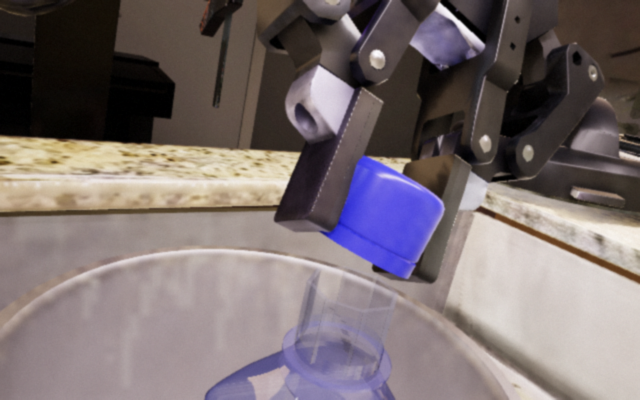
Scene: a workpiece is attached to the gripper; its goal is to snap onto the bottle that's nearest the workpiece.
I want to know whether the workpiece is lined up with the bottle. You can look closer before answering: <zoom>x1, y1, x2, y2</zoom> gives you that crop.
<zoom>220, 140, 430, 350</zoom>
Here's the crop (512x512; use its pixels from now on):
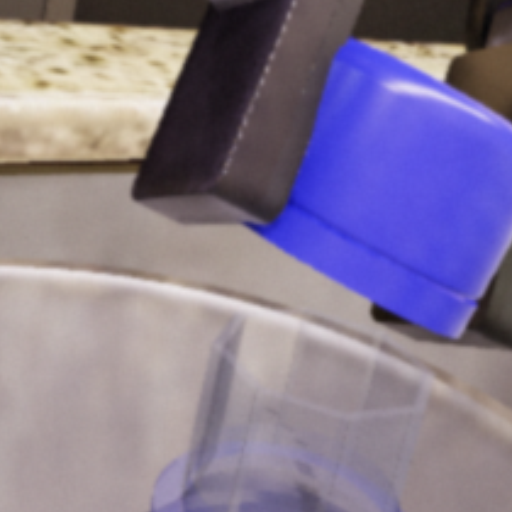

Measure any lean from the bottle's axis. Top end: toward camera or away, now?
away

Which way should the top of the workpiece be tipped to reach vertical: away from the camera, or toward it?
toward

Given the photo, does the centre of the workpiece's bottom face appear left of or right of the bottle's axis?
left

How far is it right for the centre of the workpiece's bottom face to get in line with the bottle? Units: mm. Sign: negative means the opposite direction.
1.6

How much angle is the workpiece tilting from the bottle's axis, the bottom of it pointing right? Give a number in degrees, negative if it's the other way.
-15

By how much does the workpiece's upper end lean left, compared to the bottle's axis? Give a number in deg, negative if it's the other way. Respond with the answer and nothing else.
-15

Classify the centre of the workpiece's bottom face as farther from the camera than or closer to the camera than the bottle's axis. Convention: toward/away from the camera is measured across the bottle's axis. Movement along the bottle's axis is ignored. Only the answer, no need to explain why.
farther

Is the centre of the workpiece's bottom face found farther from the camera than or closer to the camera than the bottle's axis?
farther
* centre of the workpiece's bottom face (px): (333, 264)
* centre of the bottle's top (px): (325, 358)
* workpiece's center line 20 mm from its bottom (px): (421, 108)
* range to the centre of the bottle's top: 13.5 cm
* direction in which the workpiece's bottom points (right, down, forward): [-0.49, 0.87, 0.03]
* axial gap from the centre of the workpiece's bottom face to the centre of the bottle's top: 10.8 mm
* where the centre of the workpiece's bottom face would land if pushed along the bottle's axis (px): (312, 350)
